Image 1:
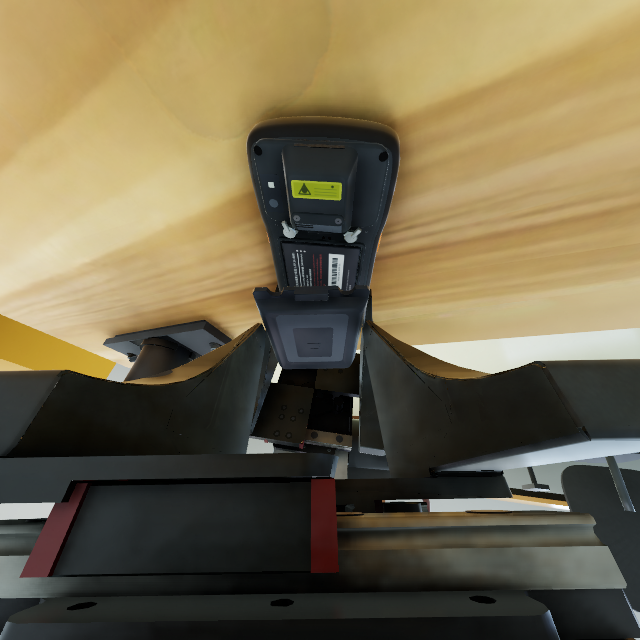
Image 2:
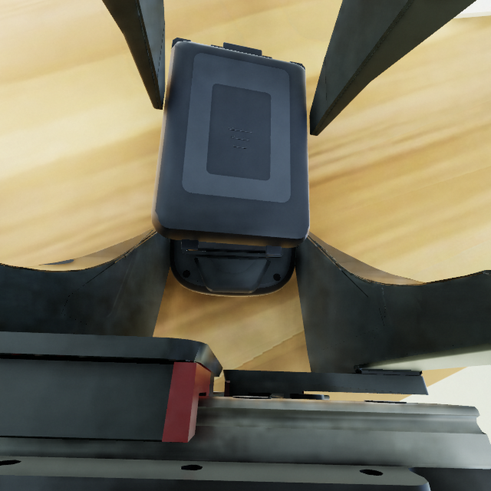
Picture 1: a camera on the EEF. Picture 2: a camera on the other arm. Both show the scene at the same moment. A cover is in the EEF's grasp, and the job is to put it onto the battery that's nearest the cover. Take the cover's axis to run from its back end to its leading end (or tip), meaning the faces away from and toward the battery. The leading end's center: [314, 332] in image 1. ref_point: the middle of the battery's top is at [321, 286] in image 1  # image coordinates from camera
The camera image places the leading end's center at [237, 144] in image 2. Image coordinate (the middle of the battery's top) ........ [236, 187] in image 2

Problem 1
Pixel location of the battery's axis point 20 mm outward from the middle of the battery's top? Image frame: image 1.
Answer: [317, 307]

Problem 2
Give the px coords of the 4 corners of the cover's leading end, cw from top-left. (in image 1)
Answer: [251, 286], [370, 284], [353, 360], [278, 361]

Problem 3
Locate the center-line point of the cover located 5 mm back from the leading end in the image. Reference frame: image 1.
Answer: [314, 338]

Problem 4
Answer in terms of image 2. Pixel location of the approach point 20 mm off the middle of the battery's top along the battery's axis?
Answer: [236, 168]

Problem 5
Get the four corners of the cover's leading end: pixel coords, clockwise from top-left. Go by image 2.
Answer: [172, 42], [303, 69], [308, 258], [147, 247]

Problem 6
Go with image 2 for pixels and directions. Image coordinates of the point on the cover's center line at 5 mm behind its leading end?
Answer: [239, 137]

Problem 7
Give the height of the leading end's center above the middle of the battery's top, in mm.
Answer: 39.4

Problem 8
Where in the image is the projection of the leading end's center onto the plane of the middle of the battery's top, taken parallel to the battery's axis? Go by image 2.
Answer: [236, 187]

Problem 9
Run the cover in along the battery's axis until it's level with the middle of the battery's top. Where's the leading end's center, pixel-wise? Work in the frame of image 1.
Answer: [321, 286]

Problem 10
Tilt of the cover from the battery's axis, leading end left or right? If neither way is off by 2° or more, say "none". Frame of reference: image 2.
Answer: Left

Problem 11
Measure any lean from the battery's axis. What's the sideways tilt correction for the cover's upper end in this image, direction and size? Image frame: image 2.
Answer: Left, 8°

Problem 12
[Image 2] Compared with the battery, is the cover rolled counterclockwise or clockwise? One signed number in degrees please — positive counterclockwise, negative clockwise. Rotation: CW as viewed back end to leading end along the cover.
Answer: 0

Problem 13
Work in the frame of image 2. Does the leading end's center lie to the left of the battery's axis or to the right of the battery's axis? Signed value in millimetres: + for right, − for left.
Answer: 0.4

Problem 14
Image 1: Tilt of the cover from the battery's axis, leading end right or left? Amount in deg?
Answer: 8° left
